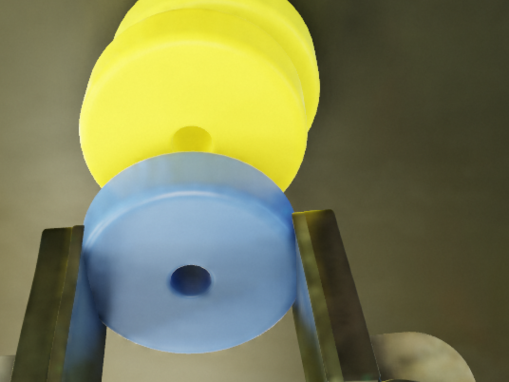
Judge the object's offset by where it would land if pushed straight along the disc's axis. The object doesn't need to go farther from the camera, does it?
No, it doesn't.
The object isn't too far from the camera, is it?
Yes, it is.
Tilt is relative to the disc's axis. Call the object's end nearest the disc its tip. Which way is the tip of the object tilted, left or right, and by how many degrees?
Left, 3 degrees
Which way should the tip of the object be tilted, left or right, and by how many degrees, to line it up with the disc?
Right, 3 degrees
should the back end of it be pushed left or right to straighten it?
left
